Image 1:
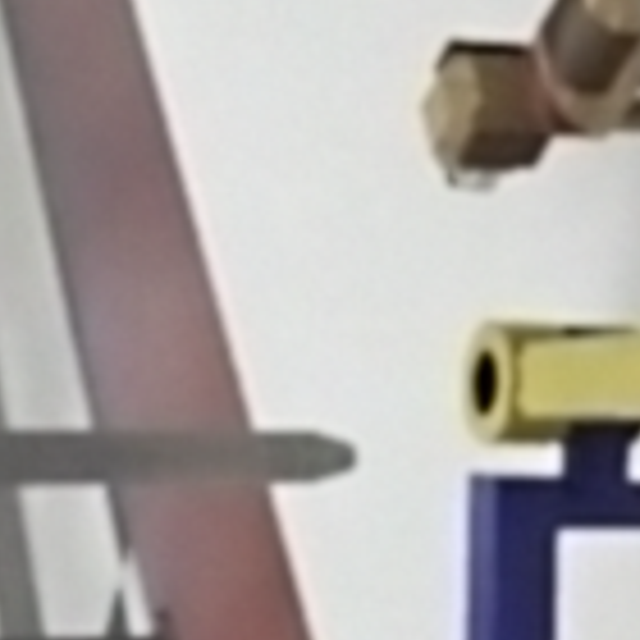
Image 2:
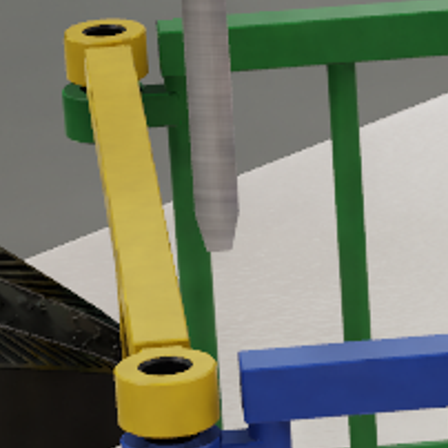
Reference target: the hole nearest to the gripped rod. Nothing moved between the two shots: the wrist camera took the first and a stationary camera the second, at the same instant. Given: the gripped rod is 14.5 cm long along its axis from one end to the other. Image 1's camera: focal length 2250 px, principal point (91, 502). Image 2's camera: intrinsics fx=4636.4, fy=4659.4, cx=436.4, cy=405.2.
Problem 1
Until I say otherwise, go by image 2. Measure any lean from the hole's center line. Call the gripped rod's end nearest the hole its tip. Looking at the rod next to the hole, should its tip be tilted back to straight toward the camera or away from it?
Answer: Its tip should be tilted back away from the camera.
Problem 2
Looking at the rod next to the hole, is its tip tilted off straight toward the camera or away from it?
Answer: Its tip is tilted off toward the camera.
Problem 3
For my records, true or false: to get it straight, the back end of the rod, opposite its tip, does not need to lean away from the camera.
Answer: True
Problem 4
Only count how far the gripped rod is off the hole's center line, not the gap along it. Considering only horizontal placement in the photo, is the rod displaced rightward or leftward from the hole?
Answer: It's displaced rightward.
